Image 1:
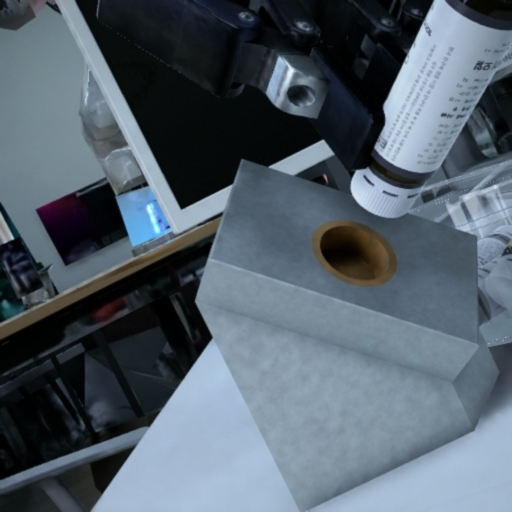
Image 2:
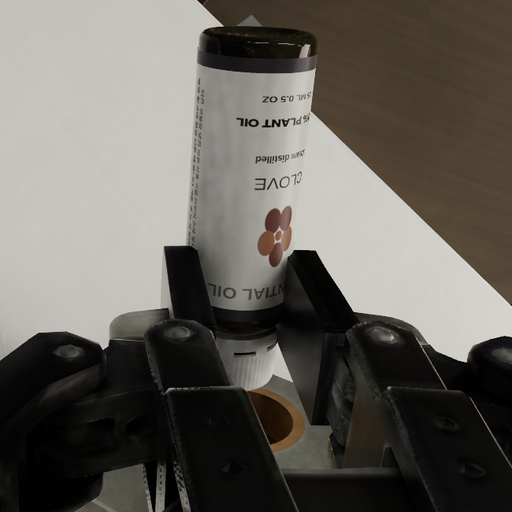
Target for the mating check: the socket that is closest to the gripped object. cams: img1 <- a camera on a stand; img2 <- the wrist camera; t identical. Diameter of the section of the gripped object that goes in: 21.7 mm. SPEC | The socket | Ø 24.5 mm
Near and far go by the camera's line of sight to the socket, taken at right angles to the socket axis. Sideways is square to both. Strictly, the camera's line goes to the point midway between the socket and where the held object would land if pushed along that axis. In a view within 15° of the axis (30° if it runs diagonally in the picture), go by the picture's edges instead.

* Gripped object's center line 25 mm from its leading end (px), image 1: (410, 137)
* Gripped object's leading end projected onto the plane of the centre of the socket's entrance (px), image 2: (220, 432)
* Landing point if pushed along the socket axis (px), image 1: (361, 233)
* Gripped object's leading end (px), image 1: (379, 196)
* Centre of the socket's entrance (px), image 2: (245, 416)
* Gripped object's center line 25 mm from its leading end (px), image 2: (236, 274)
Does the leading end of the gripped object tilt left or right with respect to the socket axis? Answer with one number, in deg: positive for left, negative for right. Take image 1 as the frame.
+1
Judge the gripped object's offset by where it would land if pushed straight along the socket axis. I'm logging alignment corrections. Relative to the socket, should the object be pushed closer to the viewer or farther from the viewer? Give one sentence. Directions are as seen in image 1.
It should be pushed closer to the viewer.
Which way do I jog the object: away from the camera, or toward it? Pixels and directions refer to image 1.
toward
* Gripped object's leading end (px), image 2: (227, 369)
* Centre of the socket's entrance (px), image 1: (354, 252)
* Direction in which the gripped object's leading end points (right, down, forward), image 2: [-0.02, 0.92, 0.39]
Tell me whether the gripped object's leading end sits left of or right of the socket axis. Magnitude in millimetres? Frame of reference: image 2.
5.6 mm left
